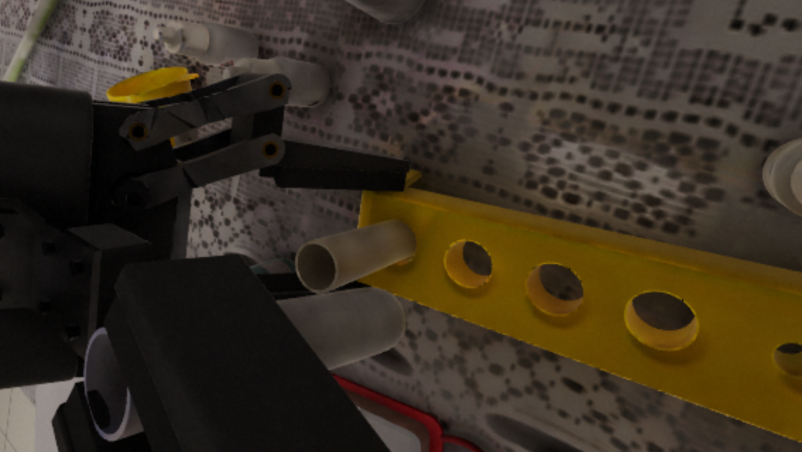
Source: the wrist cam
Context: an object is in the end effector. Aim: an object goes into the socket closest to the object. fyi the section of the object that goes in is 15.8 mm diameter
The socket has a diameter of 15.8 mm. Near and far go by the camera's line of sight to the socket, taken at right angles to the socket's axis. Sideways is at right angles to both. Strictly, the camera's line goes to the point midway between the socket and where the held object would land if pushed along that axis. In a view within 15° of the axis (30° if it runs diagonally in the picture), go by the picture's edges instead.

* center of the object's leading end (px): (386, 316)
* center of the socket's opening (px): (467, 263)
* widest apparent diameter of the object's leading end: 54 px
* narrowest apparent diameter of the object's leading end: 41 px
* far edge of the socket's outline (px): (449, 274)
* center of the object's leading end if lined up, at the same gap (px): (388, 307)
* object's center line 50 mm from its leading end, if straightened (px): (260, 389)
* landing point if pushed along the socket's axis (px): (466, 270)
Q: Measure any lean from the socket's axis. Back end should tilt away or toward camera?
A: toward
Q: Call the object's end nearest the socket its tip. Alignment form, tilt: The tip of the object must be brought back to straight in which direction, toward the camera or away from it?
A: The tip must be brought back 4° away from the camera.
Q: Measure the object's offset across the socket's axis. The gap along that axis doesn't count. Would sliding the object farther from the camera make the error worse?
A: Yes
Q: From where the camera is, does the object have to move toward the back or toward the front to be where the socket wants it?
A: front
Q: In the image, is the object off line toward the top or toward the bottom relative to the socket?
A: Toward the bottom
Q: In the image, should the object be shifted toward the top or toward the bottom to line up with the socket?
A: Toward the top
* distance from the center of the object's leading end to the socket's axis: 0.2 cm
